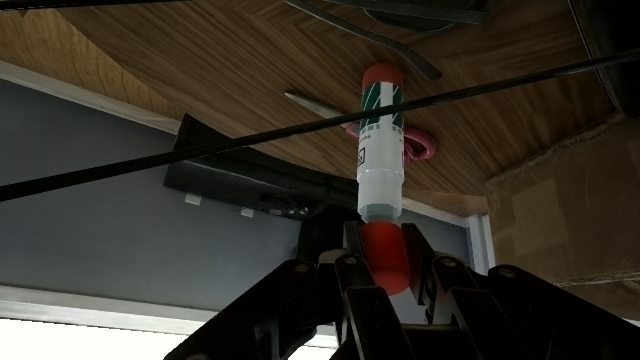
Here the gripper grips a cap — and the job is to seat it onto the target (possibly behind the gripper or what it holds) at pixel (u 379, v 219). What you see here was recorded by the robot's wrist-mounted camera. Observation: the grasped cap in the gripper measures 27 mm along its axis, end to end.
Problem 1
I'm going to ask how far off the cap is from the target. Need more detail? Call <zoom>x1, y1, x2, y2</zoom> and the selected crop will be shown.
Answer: <zoom>320, 180, 450, 310</zoom>
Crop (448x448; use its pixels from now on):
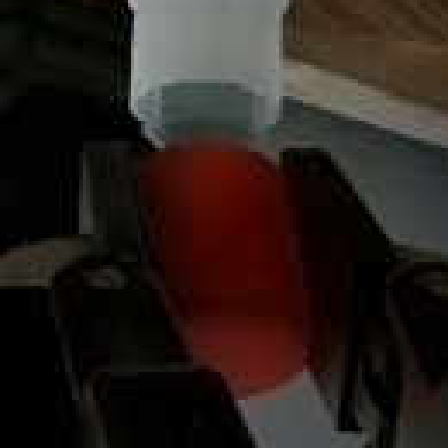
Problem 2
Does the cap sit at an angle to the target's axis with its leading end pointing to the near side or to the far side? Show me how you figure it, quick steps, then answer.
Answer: If it were straight, the cap would be seen about 72° from end-on
It's seen about 53° from end-on
Its rear end leans 72 - 53 = 19° to the near side, so its leading end points to the far side
Final answer: Far side
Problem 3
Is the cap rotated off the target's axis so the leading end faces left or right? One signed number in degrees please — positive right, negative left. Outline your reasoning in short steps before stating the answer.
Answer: Leading end at (197, 197)
20 mm back along its center line: (214, 315)
If it were straight, that would be at (193, 333)
The difference has a component of 20.1 px right
At about 7.33 px/mm, that's 20.1 / 7.33 = 2.7 mm
Its rear end leans asin(2.7 / 20) = 8° that way, so its leading end points left
Final answer: -8
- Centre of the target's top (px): (203, 137)
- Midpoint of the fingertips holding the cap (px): (198, 209)
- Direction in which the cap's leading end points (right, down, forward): [0.01, -0.68, 0.73]
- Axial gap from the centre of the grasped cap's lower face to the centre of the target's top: 10.4 mm
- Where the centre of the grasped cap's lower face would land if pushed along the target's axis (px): (199, 131)
